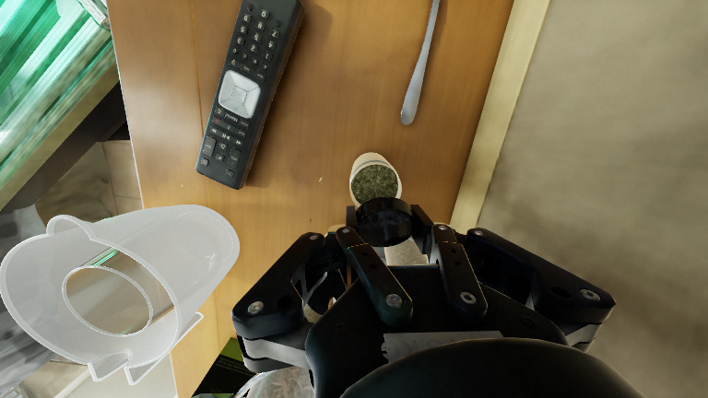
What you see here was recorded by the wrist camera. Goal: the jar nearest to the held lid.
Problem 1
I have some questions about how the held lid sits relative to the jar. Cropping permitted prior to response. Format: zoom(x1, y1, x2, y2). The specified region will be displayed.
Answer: zoom(300, 120, 460, 280)
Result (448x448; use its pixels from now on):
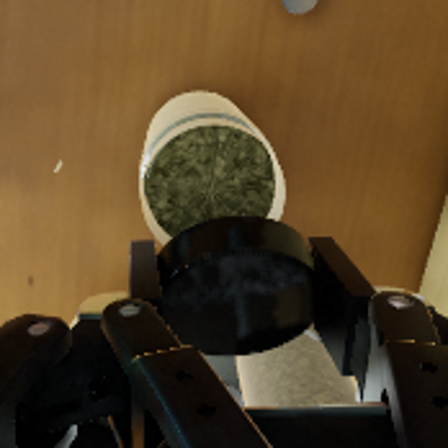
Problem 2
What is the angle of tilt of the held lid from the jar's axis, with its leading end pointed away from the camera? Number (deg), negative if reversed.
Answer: -27
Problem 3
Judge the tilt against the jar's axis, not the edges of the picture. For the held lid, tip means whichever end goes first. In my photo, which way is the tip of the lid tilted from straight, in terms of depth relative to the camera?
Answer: Toward the camera
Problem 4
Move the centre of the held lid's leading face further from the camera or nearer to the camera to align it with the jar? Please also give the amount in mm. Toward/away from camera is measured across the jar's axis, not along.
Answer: 22 mm nearer
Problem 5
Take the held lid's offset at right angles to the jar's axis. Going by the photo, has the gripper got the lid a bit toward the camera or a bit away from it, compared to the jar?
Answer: A bit away from the camera, 22 mm.
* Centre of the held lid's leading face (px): x=232, y=273
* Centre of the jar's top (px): x=210, y=189
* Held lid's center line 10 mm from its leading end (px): x=236, y=302
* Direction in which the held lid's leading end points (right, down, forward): [-0.02, -0.70, 0.72]
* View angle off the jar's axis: 15°
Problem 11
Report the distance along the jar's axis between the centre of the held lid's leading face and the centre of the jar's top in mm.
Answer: Can't tell exactly when looking along the axis: about 1 to 19 mm. A side view would help.
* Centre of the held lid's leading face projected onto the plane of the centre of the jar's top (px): x=228, y=258
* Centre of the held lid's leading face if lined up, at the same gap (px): x=213, y=200
